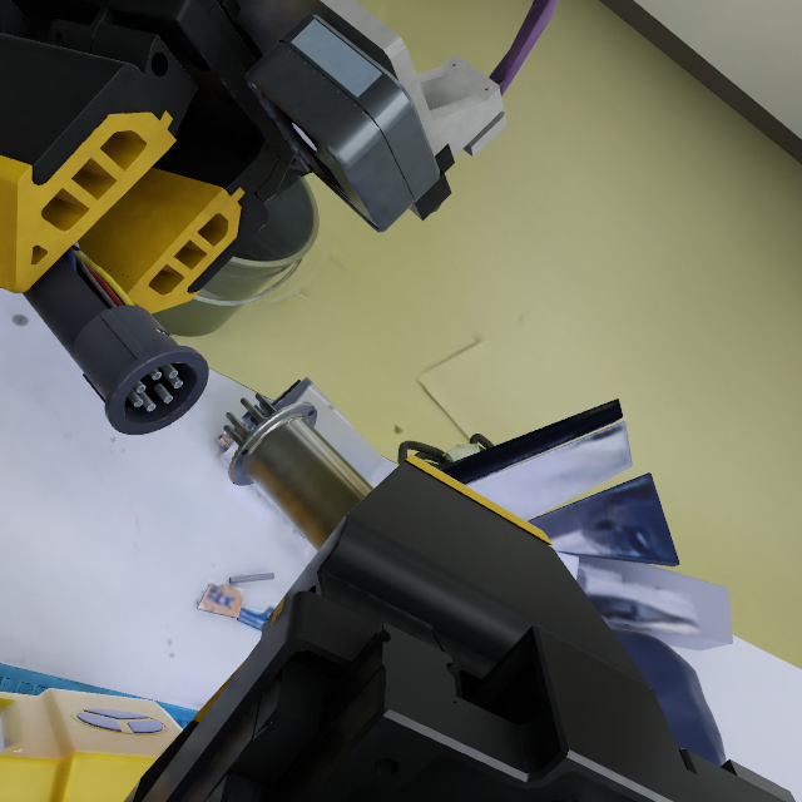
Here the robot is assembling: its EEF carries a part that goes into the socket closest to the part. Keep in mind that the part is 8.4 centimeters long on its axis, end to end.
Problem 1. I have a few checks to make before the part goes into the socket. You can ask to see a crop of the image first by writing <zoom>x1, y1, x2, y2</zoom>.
<zoom>60, 180, 450, 570</zoom>
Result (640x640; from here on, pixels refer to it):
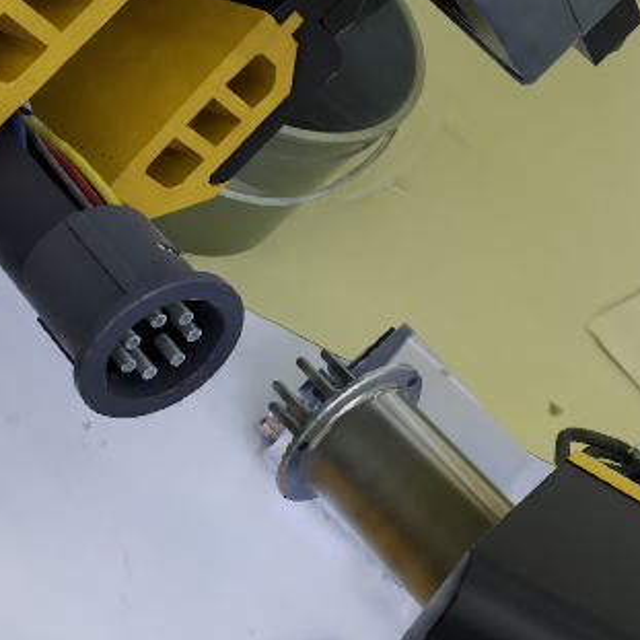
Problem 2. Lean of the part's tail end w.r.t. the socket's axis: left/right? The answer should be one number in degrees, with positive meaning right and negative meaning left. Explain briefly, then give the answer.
Leading end at (299, 379)
30 mm back along its center line: (420, 505)
If it were straight, that would be at (413, 506)
The difference has a component of 6.4 px right
At about 6.56 px/mm, that's 6.4 / 6.56 = 1.0 mm
Its tail end leans asin(1.0 / 30) = 2° that way, so its leading end points left
=> 2
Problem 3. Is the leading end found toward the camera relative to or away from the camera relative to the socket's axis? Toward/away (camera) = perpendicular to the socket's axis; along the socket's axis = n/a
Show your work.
Leading end at (299, 379), socket at (166, 351)
Gap along the axis ≈ 18.5 mm
Pushed straight in, it lands at (236, 308)
Its miss has a component of 9.3 px away from the camera
Scale that way ≈ 3.49 px/mm
Offset = 9.3 / 3.49 = 2.7 mm
=> Away
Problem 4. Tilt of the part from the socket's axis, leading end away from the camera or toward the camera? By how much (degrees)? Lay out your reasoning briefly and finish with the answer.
If it were straight, the part would be seen about 60° from end-on
It's seen about 63° from end-on
Its tail end leans 63 - 60 = 3° away from the camera, so its leading end points toward the camera
=> Toward, 3 degrees
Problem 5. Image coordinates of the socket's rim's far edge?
(191, 377)
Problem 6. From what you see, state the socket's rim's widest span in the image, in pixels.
134 px
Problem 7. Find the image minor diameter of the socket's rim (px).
75 px
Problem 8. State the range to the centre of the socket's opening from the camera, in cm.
20.1 cm
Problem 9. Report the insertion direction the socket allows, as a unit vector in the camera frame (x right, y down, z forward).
[-0.67, -0.65, 0.37]
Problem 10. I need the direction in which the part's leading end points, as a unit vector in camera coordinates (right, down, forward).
[-0.69, -0.65, 0.31]
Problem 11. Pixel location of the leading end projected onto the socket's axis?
(229, 426)
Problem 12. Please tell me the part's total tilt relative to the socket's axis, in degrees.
4 degrees
